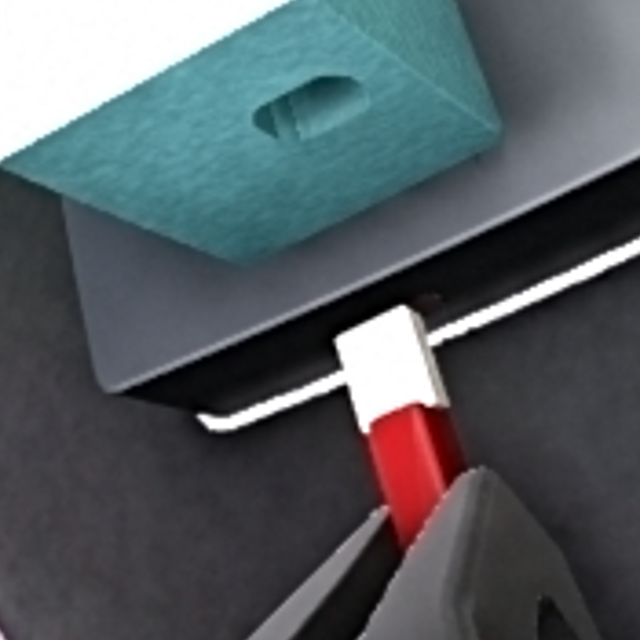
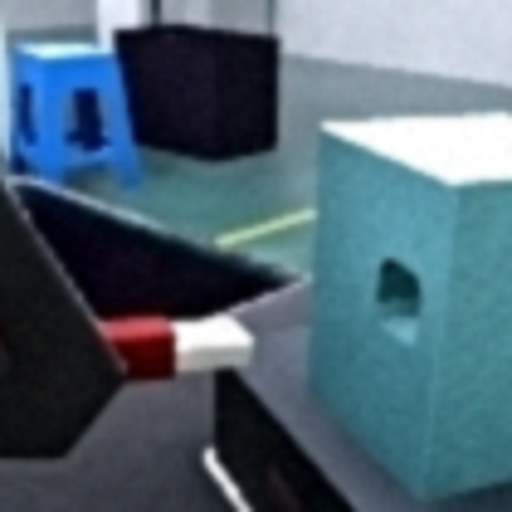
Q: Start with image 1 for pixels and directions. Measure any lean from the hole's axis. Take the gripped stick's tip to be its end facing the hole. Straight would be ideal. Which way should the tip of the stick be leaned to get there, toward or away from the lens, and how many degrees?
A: Toward the lens, 5°
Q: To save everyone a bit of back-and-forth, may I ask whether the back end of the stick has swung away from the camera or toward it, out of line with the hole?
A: Toward
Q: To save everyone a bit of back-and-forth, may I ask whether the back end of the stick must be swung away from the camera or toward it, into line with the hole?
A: Away
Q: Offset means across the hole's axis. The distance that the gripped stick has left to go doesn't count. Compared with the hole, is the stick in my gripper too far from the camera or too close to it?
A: It's too far from the camera.
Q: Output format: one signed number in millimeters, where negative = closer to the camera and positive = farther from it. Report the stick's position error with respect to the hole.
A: 4
